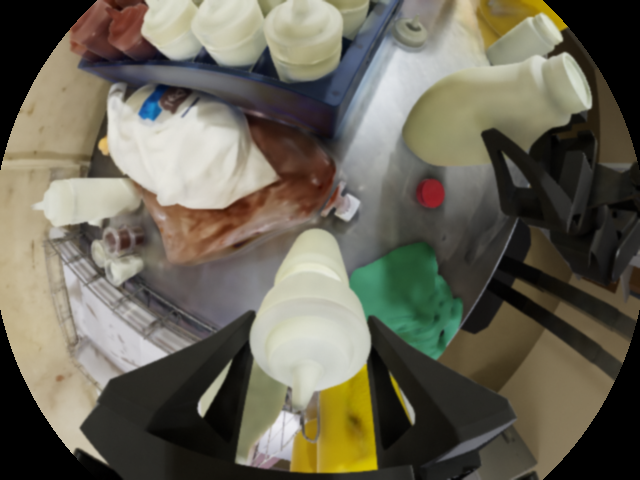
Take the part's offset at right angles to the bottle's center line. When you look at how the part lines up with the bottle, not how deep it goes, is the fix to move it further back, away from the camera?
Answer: Yes
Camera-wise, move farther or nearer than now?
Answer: Farther
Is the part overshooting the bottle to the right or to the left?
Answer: right
